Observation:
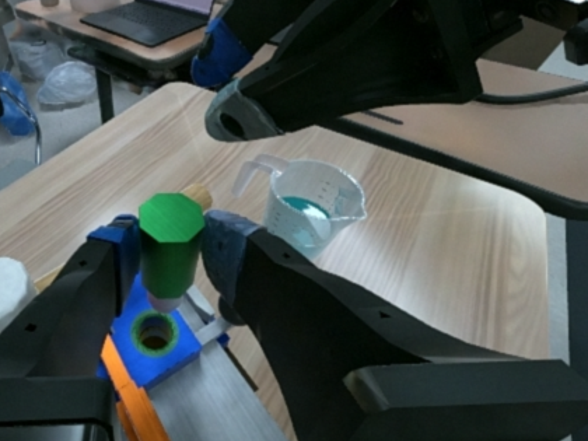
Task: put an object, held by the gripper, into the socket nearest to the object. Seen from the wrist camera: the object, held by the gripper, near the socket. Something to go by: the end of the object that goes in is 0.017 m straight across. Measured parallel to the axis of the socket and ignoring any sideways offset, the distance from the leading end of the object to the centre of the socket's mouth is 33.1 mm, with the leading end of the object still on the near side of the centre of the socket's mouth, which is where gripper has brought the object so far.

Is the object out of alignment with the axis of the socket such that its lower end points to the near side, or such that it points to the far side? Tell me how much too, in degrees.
1 deg to the far side
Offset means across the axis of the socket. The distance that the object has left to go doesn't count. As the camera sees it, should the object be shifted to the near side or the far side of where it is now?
the near side
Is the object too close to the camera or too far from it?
Too far
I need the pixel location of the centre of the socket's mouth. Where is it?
(154, 331)
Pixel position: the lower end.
(164, 299)
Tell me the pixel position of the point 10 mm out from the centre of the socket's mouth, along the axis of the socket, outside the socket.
(154, 324)
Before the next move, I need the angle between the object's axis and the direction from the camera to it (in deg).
26
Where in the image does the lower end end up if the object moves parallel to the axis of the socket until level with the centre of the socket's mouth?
(163, 327)
